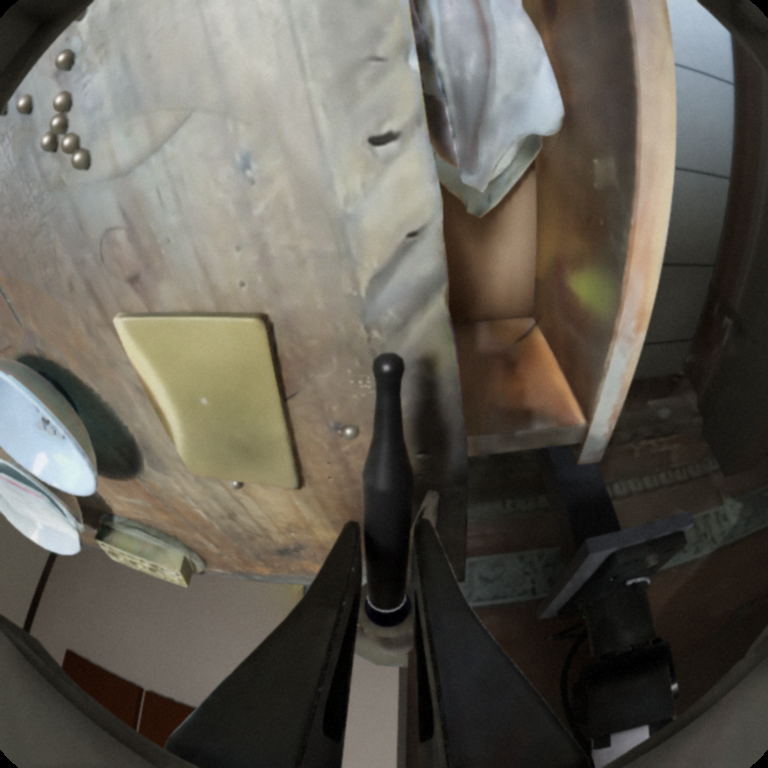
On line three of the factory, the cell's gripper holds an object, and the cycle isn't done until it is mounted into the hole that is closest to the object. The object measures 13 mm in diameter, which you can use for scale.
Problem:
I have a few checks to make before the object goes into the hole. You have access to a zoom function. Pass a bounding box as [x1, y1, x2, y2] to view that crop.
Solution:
[310, 540, 450, 680]
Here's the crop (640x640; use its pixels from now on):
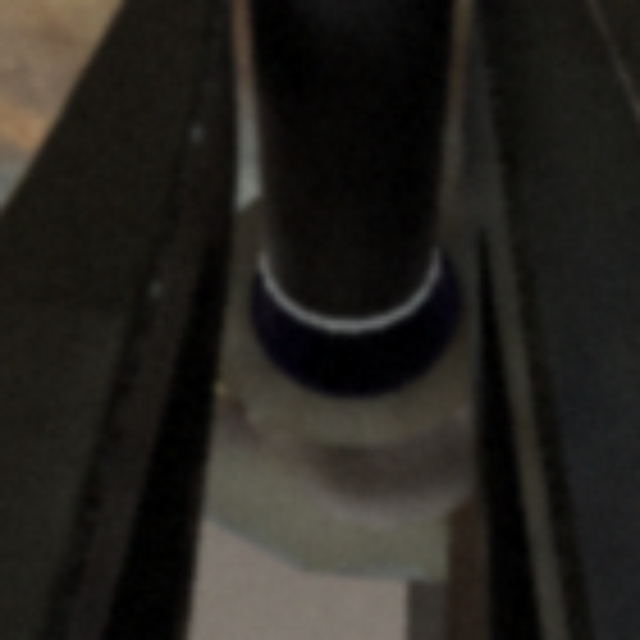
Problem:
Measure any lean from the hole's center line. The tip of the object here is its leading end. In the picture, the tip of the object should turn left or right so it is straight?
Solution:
right
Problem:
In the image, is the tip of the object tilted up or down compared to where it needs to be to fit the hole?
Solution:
down
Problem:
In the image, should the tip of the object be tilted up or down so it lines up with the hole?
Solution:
up
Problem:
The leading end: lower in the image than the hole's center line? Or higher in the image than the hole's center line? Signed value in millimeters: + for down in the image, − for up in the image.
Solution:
+1
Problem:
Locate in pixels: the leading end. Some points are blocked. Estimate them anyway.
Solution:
[349, 274]
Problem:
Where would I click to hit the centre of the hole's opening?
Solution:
[355, 301]
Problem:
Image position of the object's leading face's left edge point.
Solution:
[269, 272]
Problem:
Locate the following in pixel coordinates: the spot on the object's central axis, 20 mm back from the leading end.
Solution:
[351, 126]
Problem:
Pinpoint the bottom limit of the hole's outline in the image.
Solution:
[355, 390]
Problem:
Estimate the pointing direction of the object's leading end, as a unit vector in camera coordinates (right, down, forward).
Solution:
[0.00, 0.91, 0.42]
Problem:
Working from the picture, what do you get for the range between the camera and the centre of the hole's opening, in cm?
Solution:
14.5 cm
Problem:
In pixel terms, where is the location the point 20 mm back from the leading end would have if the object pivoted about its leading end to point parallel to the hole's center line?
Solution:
[329, 199]
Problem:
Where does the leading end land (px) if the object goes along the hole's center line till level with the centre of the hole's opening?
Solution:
[358, 308]
